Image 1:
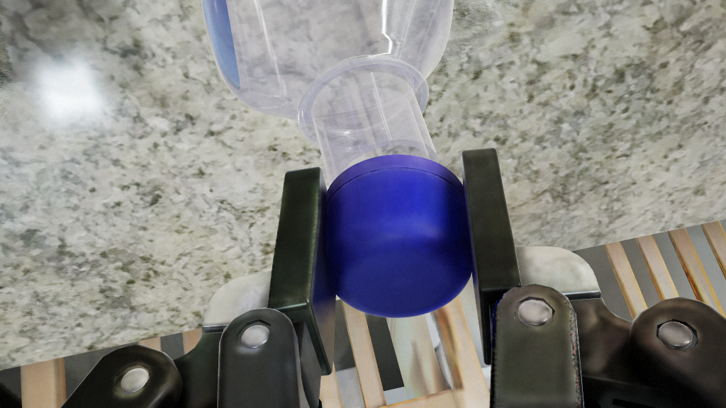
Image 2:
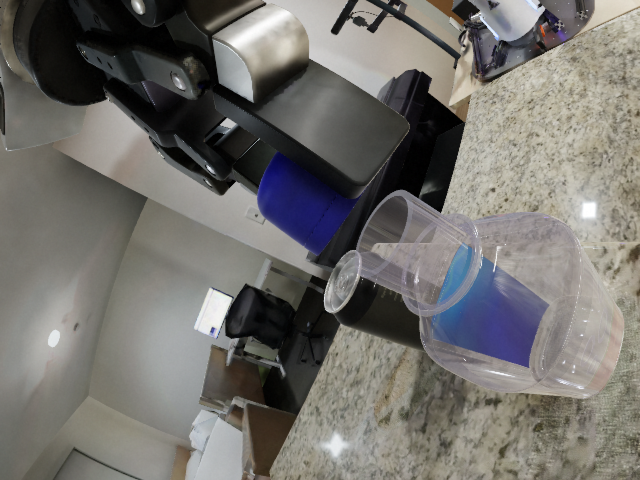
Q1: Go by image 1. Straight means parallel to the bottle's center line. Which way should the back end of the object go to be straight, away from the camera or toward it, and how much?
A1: Away from the camera, 13 degrees.
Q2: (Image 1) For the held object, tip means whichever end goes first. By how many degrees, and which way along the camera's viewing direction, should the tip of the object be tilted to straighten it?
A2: 13° toward the camera
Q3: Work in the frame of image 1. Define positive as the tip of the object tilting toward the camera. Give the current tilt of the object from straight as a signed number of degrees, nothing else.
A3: -13
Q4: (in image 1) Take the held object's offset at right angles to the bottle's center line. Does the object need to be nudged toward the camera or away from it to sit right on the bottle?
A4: Away from it
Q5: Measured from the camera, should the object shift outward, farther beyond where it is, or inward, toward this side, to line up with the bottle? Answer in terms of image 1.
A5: Outward
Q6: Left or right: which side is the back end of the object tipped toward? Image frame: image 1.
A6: Left
